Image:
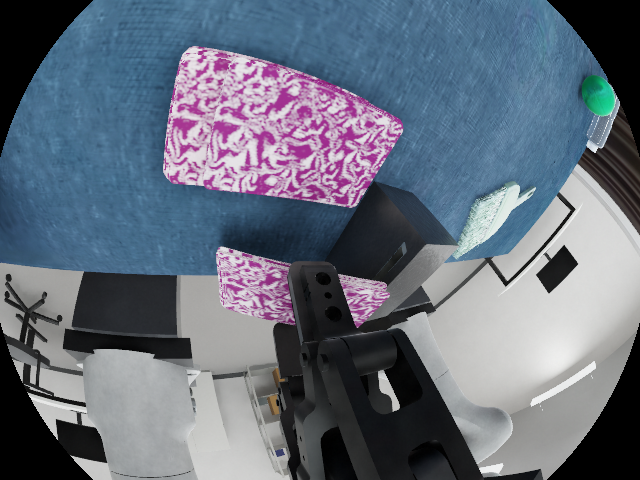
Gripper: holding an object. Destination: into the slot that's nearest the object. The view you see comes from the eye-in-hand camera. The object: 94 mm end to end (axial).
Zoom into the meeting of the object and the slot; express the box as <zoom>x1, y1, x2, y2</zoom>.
<zoom>180, 100, 520, 440</zoom>
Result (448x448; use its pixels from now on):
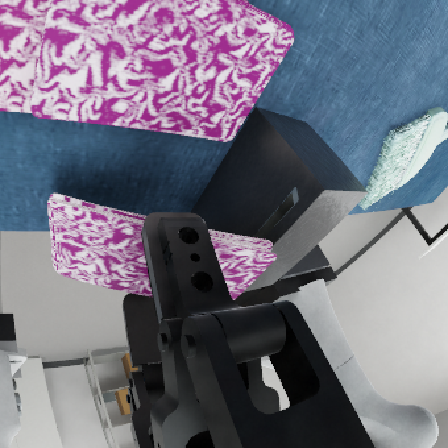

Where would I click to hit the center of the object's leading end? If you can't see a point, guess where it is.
(250, 282)

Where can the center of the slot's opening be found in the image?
(256, 240)

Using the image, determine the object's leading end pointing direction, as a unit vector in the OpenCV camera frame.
[0.96, 0.23, 0.15]

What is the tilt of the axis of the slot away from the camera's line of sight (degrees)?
46

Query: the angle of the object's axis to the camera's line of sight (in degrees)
65

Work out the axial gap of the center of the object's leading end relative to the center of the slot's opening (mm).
3.3

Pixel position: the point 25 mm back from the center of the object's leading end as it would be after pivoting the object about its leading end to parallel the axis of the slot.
(207, 291)

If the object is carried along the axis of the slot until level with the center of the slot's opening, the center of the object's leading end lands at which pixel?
(255, 281)

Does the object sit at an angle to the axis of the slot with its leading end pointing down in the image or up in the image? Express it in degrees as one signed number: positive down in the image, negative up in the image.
18

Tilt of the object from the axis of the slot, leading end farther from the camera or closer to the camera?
closer
